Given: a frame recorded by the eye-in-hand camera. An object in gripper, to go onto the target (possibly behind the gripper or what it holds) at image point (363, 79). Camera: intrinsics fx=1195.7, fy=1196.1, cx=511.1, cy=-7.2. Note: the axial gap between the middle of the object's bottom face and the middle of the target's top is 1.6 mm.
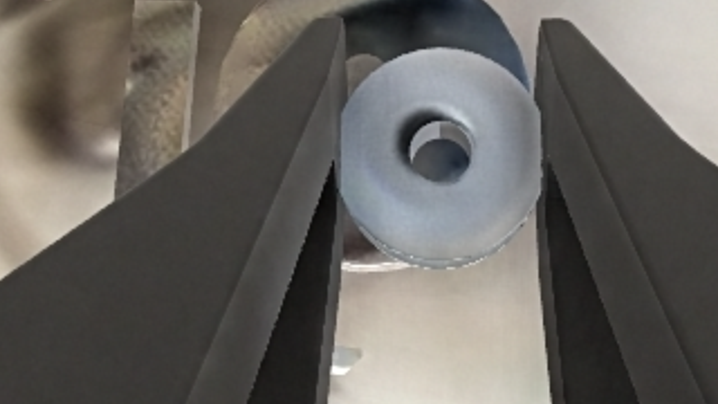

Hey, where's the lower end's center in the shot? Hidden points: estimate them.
(440, 167)
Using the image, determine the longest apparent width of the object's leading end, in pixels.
202
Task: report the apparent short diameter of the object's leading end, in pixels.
198
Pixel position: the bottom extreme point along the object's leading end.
(438, 269)
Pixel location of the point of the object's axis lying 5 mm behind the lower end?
(441, 158)
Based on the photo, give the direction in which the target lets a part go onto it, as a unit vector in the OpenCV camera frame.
[-0.04, 0.32, 0.95]
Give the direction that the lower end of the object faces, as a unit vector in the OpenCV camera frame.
[-0.06, 0.32, 0.95]
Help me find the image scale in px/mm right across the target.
9.3
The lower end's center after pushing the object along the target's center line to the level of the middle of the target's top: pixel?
(441, 169)
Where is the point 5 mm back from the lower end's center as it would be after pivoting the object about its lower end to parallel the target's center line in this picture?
(440, 158)
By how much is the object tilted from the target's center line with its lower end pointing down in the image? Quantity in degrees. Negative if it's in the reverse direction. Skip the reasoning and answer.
0
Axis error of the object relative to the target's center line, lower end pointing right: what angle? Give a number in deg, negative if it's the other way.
-1
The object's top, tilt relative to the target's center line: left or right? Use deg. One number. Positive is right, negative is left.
1
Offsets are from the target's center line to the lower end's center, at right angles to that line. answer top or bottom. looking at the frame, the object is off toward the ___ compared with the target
bottom
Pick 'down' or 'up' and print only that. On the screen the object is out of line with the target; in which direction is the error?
down
